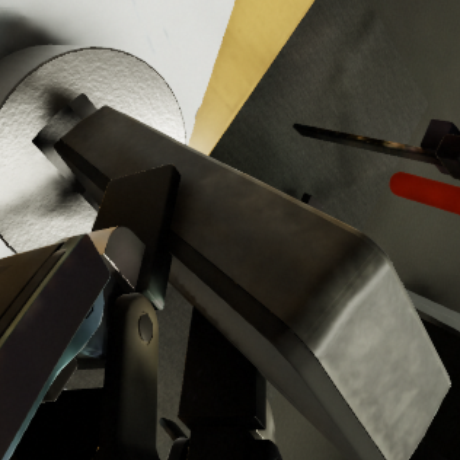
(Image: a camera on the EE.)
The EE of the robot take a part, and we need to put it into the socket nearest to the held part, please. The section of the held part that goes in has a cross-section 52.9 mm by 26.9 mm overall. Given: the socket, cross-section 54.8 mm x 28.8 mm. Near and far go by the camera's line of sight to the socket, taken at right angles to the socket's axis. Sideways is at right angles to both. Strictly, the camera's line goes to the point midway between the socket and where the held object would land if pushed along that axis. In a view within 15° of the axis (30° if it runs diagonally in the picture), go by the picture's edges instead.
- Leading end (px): (107, 165)
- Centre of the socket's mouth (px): (96, 159)
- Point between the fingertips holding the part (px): (190, 234)
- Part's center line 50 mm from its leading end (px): (168, 212)
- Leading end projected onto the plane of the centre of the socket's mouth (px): (105, 164)
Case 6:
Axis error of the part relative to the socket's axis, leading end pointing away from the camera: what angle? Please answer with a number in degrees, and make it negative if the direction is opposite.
1
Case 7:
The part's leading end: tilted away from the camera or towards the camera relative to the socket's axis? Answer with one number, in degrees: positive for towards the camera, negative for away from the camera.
-1
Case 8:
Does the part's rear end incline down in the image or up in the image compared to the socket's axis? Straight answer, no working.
Down
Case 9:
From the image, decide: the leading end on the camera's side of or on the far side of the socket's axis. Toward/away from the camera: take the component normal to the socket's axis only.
Far side
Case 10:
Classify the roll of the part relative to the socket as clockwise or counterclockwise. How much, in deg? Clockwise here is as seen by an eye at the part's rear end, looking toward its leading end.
Clockwise, 4°
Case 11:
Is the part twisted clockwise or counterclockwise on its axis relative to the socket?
Clockwise
